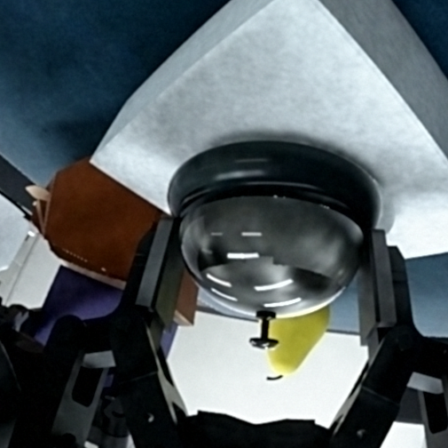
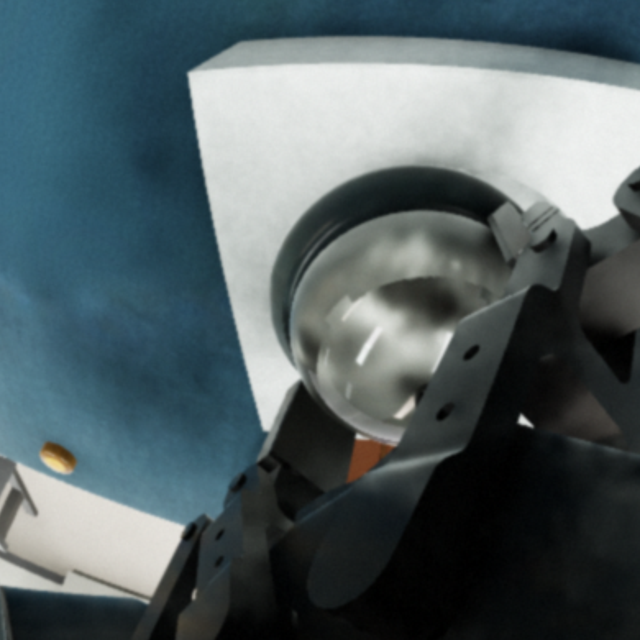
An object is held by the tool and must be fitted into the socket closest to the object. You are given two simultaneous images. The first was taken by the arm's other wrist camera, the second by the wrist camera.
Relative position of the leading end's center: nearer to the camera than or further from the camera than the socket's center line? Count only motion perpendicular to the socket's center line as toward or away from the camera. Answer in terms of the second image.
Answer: Nearer
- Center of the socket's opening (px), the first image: [294, 207]
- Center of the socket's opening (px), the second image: [454, 296]
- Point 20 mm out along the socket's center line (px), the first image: [282, 251]
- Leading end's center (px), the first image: [274, 208]
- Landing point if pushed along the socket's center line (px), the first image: [279, 190]
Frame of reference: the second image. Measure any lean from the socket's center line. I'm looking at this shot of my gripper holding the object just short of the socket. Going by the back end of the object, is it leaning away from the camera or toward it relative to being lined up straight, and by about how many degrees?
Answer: Toward the camera, 8°
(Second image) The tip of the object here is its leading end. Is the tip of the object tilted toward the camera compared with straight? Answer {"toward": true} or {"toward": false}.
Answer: {"toward": false}
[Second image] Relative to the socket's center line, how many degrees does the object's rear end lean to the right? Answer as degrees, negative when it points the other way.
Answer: 7
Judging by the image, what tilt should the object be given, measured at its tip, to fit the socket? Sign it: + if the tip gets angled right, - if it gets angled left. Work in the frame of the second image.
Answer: 7°
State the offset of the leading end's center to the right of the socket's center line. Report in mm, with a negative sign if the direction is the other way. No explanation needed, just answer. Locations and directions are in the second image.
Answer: -12.4
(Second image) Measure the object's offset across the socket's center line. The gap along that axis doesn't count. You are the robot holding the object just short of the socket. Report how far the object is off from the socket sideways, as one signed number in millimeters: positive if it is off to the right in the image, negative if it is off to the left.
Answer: -12.4 mm
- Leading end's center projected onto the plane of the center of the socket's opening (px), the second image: [413, 285]
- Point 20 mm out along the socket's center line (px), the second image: [456, 341]
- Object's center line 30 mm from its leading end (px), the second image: [423, 365]
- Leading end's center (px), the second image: [412, 302]
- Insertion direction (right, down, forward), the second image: [0.08, -0.67, 0.74]
